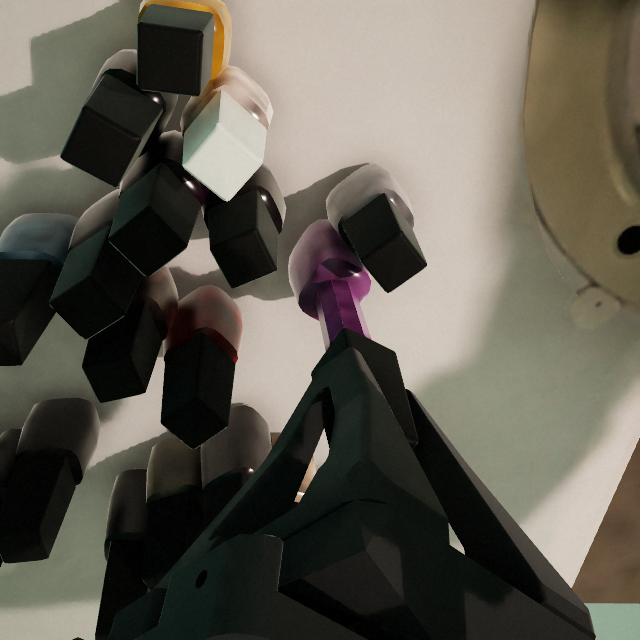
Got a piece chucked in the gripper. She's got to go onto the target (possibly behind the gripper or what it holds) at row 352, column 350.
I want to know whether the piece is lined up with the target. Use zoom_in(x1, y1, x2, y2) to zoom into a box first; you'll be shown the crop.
zoom_in(280, 280, 430, 430)
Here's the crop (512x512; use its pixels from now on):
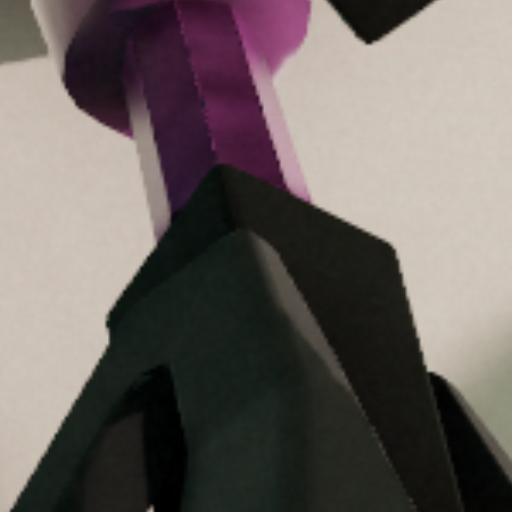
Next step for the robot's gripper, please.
Shift the piece 1.5 mm to the far side. Then guide it straight on.
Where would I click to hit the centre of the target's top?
(239, 247)
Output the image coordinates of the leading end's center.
(250, 286)
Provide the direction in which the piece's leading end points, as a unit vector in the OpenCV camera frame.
[-0.10, -0.50, 0.86]
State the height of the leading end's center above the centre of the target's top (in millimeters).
8.7
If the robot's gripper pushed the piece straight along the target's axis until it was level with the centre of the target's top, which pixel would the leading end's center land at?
(236, 233)
